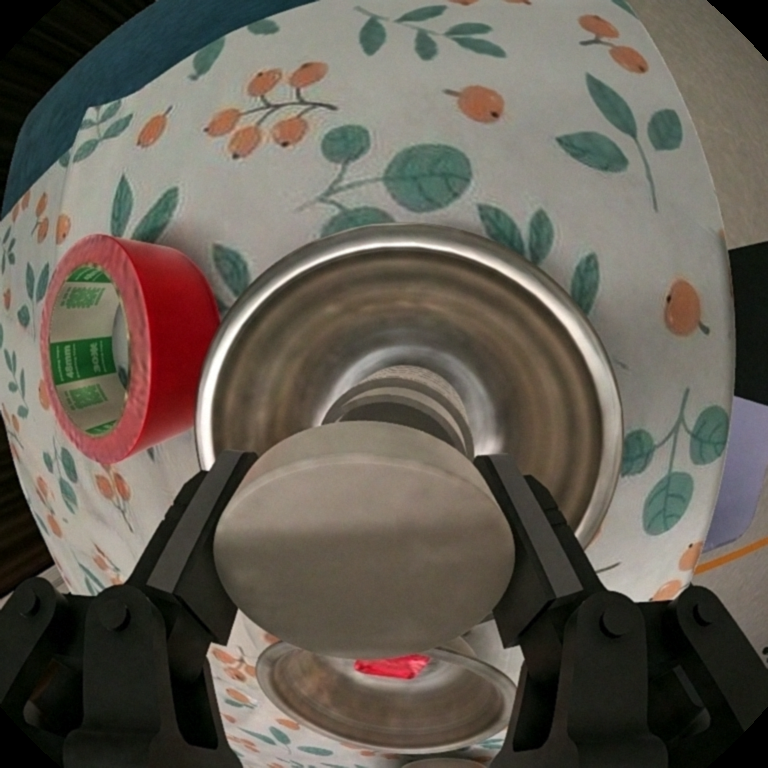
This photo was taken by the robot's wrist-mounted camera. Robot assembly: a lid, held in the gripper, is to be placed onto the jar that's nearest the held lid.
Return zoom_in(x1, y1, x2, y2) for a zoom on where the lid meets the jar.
zoom_in(200, 310, 590, 700)
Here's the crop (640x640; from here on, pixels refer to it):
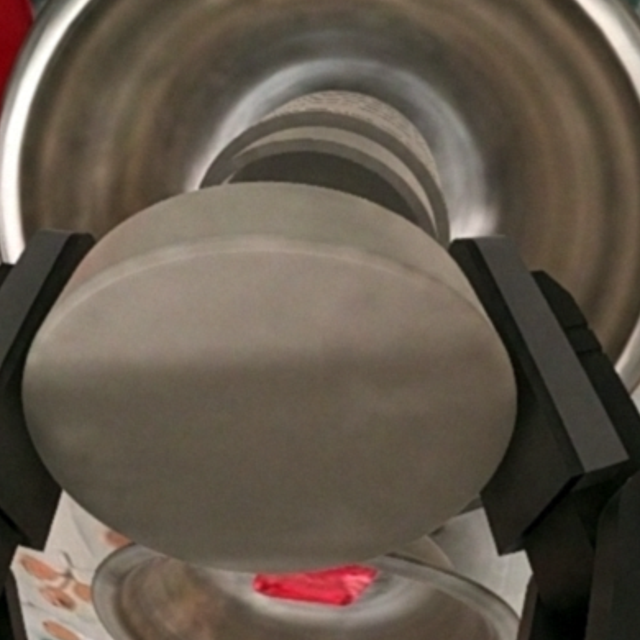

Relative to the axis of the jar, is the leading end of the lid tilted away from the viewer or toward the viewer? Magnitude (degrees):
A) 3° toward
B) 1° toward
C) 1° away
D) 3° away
A

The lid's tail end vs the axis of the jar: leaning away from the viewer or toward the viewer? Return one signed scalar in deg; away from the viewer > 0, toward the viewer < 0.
3

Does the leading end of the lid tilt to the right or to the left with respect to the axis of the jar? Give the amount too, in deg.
13° left

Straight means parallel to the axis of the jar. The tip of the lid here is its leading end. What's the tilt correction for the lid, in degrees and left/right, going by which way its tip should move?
13° right

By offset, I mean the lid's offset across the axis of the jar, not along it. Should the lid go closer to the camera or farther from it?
Closer

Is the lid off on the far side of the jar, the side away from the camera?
Yes
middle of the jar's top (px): (307, 268)
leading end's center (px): (269, 382)
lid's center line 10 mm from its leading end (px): (268, 444)
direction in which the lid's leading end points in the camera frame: [-0.03, -0.27, 0.96]
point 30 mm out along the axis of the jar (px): (266, 371)

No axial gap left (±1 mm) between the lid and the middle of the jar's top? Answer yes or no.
no
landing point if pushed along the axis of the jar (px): (308, 279)
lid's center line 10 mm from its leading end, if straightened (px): (248, 435)
